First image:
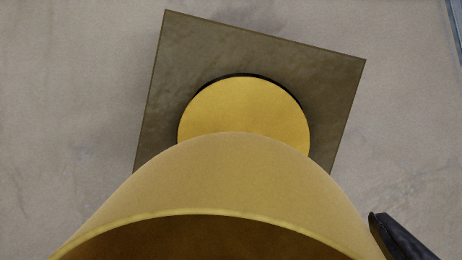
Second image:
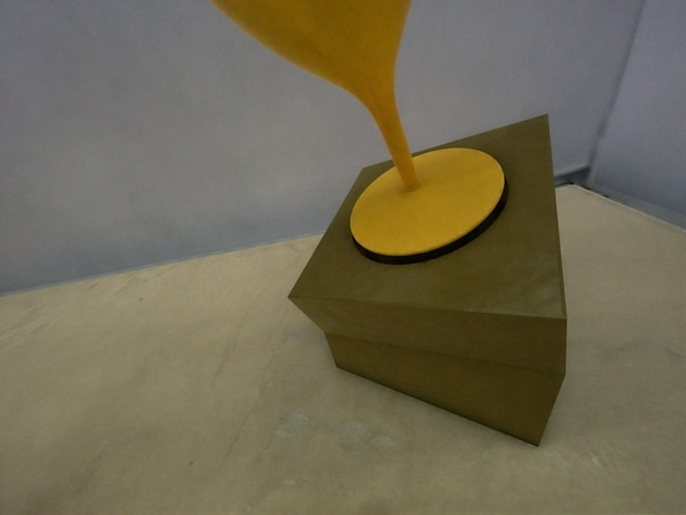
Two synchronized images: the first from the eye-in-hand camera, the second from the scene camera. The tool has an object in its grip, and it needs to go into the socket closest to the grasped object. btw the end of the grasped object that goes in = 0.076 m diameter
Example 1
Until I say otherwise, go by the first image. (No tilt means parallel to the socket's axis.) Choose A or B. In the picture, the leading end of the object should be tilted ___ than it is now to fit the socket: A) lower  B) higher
A
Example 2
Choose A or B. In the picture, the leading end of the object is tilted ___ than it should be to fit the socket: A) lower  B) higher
B
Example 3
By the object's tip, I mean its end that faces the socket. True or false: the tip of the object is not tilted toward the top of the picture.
False
